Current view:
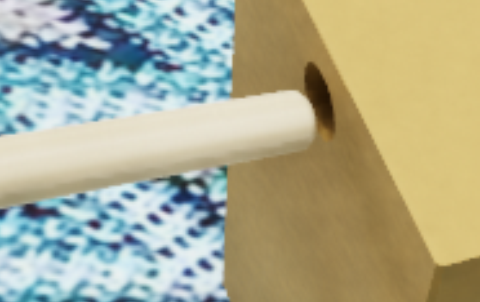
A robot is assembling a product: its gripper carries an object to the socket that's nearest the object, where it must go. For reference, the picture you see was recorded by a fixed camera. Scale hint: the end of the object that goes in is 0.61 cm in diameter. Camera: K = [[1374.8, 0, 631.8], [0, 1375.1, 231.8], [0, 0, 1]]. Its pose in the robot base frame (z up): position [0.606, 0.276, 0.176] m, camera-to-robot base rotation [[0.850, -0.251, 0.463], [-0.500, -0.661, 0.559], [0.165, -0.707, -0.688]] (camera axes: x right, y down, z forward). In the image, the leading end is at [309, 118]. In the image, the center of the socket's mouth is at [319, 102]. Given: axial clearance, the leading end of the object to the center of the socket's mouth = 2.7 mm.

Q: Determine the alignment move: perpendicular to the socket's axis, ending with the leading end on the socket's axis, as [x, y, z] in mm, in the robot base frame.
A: [0.0, 4.1, -1.9]

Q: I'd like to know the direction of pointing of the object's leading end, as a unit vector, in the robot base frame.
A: [1.00, 0.00, -0.06]

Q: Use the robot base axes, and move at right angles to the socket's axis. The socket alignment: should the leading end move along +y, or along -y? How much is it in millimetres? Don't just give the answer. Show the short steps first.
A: Move down in the image ≈ -1.3 mm, along [0.00, -0.67, -0.74]
Move farther from the camera ≈ 4.3 mm, along [0.00, 0.74, -0.67]
y: -1.3 × -0.67 + 4.3 × 0.74 = 4.1 mm
Answer: +y, 4.1 mm

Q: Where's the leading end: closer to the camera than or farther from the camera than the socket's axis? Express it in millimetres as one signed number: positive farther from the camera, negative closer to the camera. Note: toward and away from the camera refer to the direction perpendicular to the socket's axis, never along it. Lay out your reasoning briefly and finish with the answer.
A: Leading end at [309, 118], socket at [319, 102]
Gap along the axis ≈ 2.7 mm
Pushed straight in, it lands at [334, 112]
Its miss has a component of 12.5 px closer to the camera
Scale that way ≈ 2.9 px/mm
Offset = 12.5 / 2.9 = 4.3 mm
Answer: -4.3

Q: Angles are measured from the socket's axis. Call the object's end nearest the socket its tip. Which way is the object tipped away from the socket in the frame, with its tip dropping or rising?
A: dropping

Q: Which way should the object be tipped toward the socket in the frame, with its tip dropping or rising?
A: rising

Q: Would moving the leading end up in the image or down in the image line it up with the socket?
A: Up

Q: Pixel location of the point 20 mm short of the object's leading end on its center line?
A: [100, 154]

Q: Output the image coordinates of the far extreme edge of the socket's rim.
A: [308, 105]

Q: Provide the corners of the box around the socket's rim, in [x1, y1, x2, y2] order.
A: [304, 61, 334, 142]

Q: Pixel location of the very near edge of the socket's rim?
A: [331, 99]

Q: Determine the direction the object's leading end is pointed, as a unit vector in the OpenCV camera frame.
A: [0.84, -0.21, 0.50]

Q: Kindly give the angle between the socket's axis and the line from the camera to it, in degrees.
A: 73°

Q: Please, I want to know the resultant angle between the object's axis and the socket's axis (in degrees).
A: 3°
